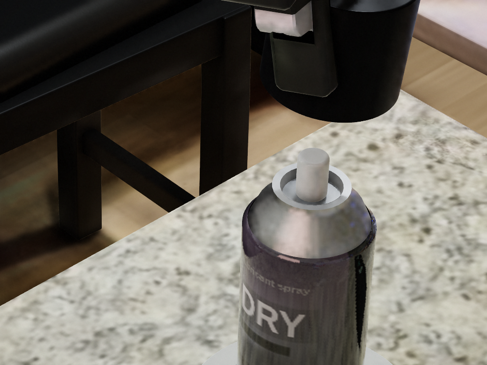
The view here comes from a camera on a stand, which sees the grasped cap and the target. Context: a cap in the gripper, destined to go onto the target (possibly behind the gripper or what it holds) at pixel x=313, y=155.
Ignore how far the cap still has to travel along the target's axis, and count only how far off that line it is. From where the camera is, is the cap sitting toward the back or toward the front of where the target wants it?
back
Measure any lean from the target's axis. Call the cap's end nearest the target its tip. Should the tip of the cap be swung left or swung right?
It should be swung right.
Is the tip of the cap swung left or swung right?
It's swung left.
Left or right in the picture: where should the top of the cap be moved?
Left
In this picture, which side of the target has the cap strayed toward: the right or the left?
It has strayed toward the right.
